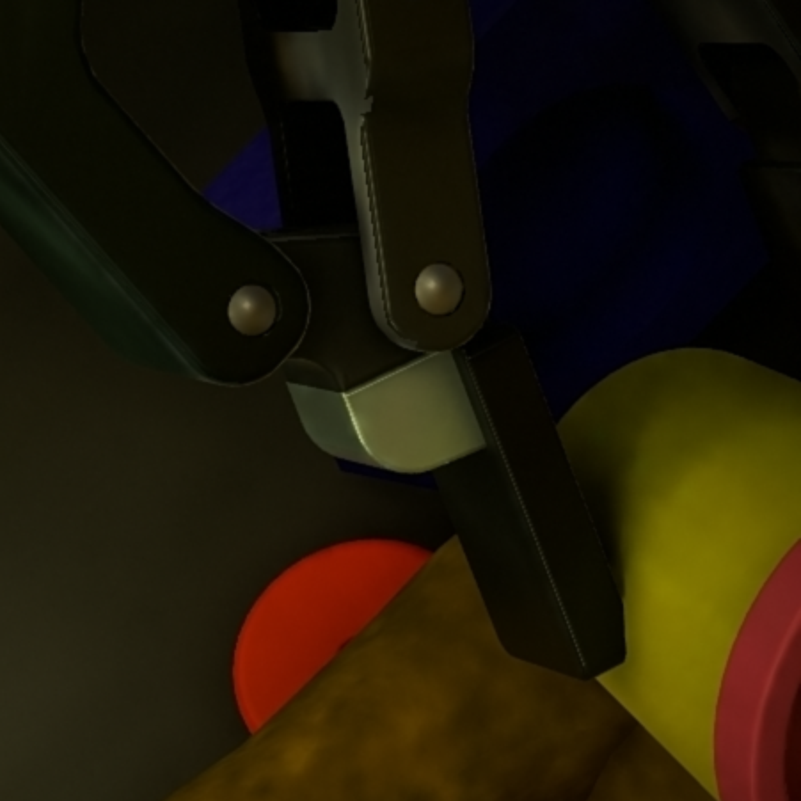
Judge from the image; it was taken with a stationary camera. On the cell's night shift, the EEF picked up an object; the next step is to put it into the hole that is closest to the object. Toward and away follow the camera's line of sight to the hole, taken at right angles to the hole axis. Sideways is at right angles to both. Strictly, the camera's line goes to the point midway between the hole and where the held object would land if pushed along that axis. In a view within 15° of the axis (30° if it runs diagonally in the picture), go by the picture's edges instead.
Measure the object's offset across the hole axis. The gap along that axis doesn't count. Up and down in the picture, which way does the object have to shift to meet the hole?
Up

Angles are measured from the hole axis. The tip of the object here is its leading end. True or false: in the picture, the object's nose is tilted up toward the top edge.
False

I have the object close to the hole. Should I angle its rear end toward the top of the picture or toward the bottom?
Bottom

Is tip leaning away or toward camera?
away

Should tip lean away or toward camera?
toward

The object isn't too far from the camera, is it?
No, it isn't.

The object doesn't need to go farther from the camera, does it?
Yes, it does.

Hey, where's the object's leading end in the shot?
x=662, y=506

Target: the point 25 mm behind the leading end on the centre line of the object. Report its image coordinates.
x=786, y=588

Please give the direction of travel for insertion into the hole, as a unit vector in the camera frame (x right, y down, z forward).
[-0.49, -0.46, 0.74]

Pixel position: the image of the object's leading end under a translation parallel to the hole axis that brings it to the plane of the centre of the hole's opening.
x=397, y=281

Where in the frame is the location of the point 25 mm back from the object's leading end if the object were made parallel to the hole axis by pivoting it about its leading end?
x=799, y=622
